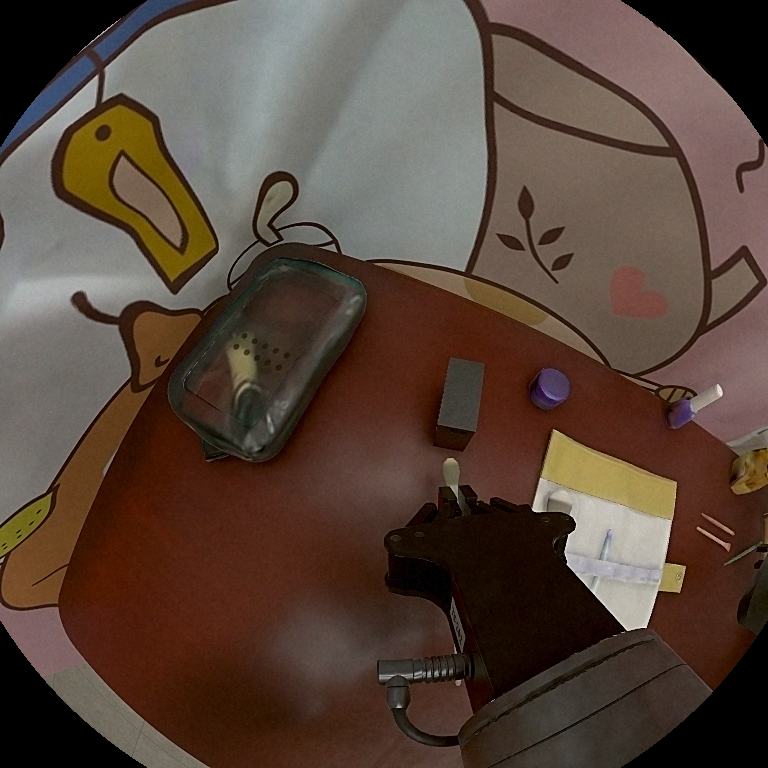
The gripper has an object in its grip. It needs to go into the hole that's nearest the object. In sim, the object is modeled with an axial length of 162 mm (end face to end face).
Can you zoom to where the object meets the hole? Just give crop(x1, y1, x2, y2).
crop(410, 380, 510, 480)
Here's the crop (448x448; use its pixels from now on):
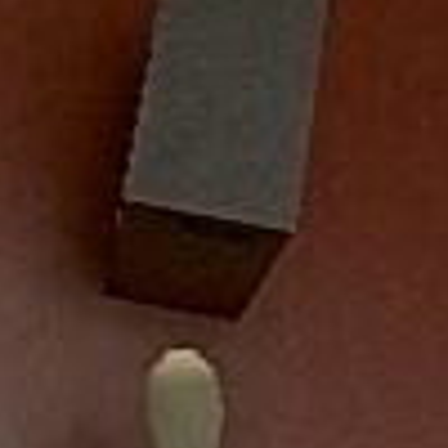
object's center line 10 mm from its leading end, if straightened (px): [166, 418]
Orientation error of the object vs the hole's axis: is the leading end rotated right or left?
left
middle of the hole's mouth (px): [216, 232]
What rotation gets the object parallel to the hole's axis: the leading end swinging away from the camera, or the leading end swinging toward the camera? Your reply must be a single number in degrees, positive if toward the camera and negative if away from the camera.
-4
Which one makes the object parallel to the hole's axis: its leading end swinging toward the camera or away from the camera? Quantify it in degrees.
away, 4 deg
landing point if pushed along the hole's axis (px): [204, 222]
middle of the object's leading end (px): [179, 352]
